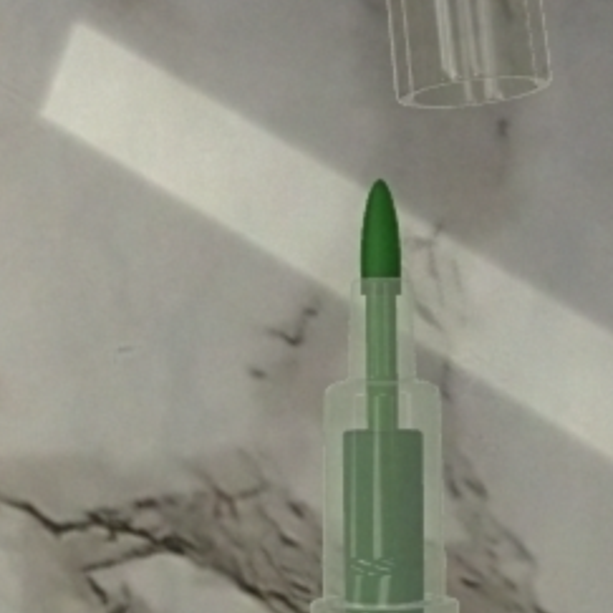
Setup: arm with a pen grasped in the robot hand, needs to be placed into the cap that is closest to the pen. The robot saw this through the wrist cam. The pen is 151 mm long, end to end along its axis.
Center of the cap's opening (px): (474, 91)
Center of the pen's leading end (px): (379, 178)
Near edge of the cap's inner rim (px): (474, 80)
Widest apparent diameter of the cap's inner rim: 126 px
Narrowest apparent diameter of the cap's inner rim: 22 px
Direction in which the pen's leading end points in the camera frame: [-0.01, -0.99, -0.14]
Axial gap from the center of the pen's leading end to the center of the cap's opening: 6 mm
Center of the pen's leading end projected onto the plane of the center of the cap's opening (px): (368, 79)
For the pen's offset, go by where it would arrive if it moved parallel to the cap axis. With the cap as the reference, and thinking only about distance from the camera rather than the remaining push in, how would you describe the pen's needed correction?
Further from the camera
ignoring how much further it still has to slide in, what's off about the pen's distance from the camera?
it's too close
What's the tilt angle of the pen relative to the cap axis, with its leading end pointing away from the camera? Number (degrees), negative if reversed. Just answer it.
-4
